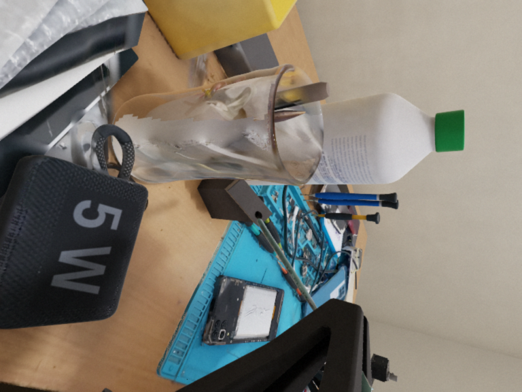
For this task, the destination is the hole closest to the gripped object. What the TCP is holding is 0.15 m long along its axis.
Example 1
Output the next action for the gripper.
Swing the gripped object's rear end 14 degrees up in the image, pivoting on its leading end. Shift the gripped object 6.2 mm right. Then push it straight in.
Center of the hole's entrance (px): (258, 215)
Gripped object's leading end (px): (259, 220)
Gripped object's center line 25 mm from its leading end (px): (267, 234)
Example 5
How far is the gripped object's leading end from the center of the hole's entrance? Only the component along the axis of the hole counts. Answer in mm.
Can't tell exactly from this far: probably 23 to 49 mm. A closer look would settle it.
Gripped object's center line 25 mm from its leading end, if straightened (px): (267, 226)
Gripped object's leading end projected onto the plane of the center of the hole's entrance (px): (251, 215)
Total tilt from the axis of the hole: 14 degrees
